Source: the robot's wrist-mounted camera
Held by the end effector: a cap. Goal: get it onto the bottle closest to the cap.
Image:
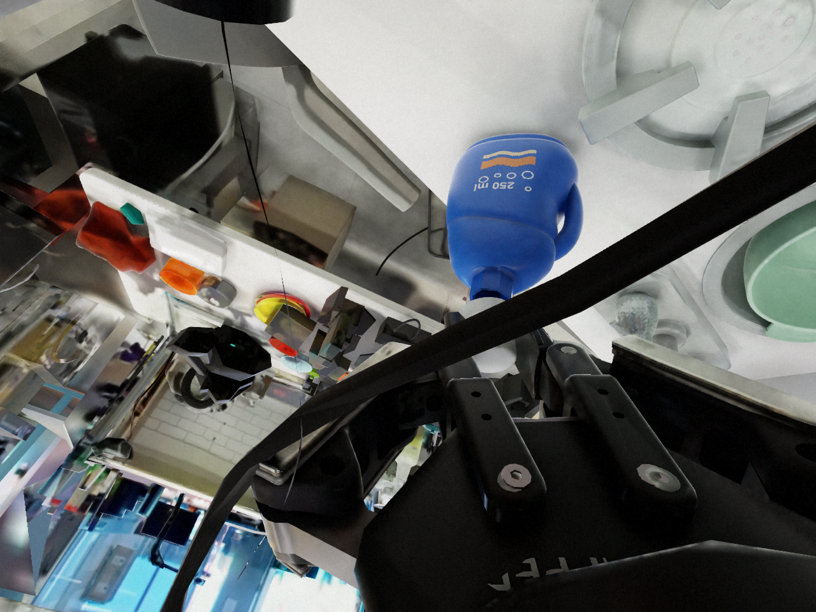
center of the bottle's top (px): (490, 301)
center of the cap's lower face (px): (485, 315)
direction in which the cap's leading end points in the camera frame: [0.00, -0.76, 0.65]
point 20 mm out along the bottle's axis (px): (484, 337)
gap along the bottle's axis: 11.2 mm
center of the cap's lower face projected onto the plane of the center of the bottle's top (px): (488, 295)
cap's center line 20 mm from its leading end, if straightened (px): (479, 354)
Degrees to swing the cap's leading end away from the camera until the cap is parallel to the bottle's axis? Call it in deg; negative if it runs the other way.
-3.5
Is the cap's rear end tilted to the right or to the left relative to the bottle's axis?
right
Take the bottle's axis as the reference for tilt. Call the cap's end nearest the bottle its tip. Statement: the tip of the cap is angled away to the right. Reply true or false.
false
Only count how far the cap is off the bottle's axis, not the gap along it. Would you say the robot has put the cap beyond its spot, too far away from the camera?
No
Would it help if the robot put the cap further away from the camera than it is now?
Yes
